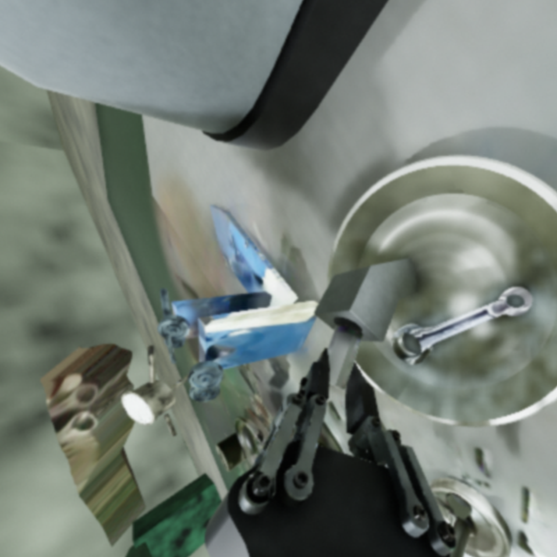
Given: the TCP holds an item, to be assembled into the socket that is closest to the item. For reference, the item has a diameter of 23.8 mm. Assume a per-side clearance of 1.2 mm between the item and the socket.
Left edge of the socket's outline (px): (333, 319)
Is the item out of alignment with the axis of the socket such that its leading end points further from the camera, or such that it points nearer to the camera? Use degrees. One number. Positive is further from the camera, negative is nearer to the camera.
-4
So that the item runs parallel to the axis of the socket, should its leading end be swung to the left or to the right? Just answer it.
Right
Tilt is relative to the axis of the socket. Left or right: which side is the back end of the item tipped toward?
Right
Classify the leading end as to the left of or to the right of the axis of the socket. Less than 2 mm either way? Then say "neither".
Right
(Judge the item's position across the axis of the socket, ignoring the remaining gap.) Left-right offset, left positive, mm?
-3 mm
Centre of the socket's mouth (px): (347, 325)
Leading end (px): (349, 330)
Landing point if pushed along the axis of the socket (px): (351, 327)
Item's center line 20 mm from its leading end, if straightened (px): (340, 351)
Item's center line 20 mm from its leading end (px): (341, 352)
